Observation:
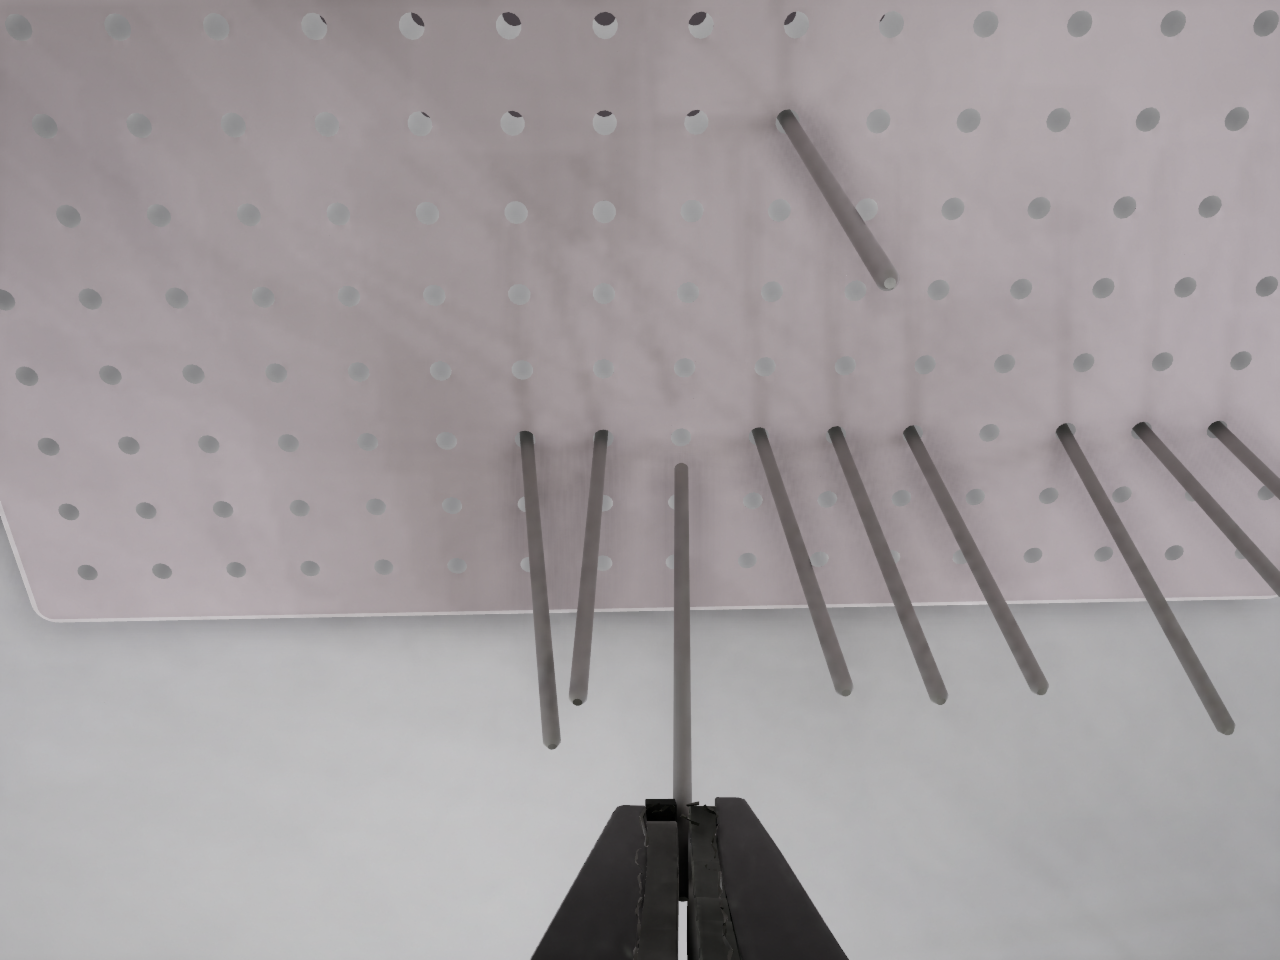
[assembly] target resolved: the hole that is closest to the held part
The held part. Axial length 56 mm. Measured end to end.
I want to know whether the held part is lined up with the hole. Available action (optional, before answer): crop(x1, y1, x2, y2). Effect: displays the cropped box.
crop(540, 350, 840, 650)
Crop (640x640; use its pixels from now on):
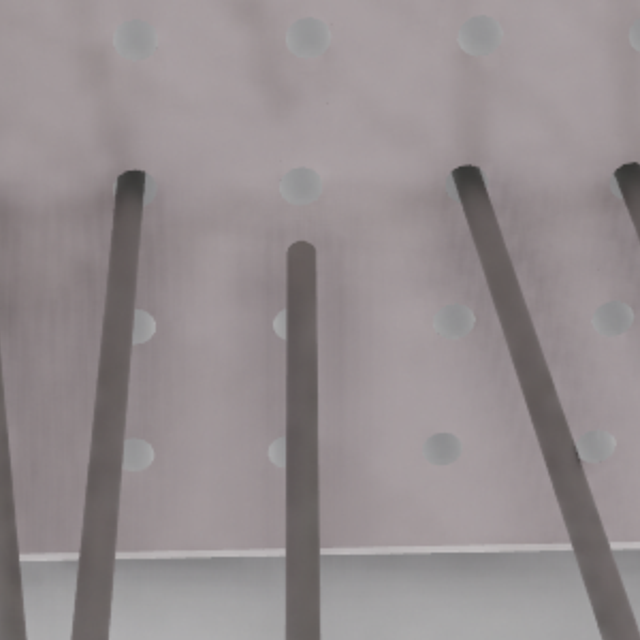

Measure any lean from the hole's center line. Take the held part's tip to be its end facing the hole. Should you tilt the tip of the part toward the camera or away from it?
away

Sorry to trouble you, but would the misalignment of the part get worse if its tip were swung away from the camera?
No

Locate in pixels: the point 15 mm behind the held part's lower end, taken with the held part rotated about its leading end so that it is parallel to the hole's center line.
(320, 395)

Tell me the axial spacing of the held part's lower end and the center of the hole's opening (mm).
6.9

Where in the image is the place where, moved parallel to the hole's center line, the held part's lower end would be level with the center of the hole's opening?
(293, 186)

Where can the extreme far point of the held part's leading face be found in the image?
(303, 257)

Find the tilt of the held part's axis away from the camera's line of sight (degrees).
40

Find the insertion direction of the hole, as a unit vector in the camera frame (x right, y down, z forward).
[-0.03, -0.53, 0.85]

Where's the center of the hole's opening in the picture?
(301, 186)

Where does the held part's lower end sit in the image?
(301, 246)

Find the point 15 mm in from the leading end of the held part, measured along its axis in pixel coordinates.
(302, 431)
